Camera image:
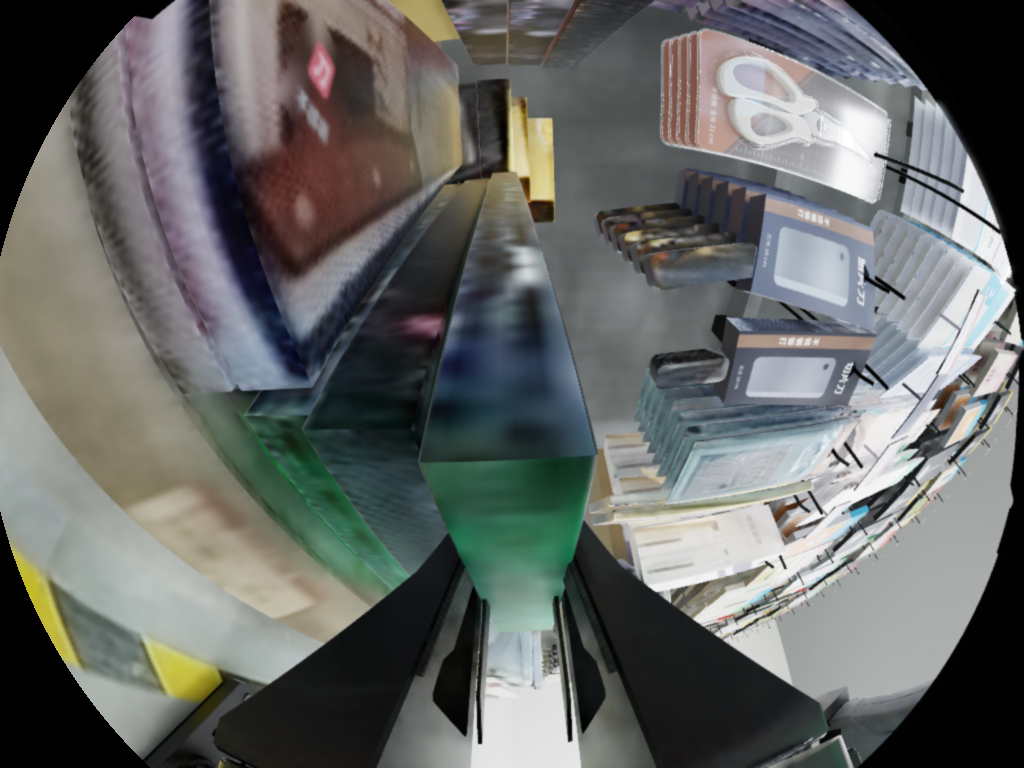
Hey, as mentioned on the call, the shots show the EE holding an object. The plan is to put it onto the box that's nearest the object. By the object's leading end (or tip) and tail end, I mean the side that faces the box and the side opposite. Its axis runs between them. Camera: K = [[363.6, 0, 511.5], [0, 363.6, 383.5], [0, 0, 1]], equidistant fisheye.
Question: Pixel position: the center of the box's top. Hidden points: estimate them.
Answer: (485, 305)

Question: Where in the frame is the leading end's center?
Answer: (490, 305)

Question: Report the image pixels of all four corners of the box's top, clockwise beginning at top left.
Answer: (489, 177), (496, 288), (485, 616), (415, 425)

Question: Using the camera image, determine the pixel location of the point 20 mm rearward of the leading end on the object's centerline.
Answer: (527, 303)

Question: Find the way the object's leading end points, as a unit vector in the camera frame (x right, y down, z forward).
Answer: [-1.00, 0.05, 0.01]

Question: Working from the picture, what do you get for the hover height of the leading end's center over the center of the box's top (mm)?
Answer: 3.7 mm

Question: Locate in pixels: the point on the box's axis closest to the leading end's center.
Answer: (492, 305)

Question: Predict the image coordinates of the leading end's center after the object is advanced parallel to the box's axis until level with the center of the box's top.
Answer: (483, 305)

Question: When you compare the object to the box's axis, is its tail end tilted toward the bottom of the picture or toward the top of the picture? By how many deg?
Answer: Up, 1°

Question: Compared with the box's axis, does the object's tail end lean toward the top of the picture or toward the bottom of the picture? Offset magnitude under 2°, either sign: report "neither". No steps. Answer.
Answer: neither

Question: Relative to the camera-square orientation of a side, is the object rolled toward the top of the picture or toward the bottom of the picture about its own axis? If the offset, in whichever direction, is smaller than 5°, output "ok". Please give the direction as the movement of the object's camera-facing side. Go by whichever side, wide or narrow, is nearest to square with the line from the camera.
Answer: Down
